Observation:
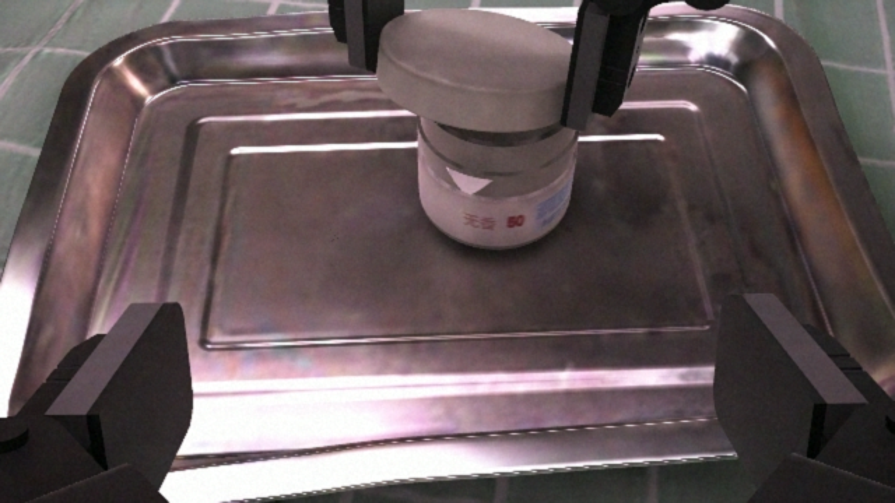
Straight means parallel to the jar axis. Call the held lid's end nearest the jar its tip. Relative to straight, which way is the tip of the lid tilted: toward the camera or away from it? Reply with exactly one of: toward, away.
toward

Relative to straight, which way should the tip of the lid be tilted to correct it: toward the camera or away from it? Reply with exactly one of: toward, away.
away

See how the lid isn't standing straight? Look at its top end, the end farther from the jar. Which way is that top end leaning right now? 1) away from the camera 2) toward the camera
1

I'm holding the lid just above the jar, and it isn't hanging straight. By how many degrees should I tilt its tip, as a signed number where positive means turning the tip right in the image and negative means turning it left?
6°

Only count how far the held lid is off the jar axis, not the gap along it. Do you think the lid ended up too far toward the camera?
Yes

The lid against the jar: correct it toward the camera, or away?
away

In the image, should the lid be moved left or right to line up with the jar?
Right
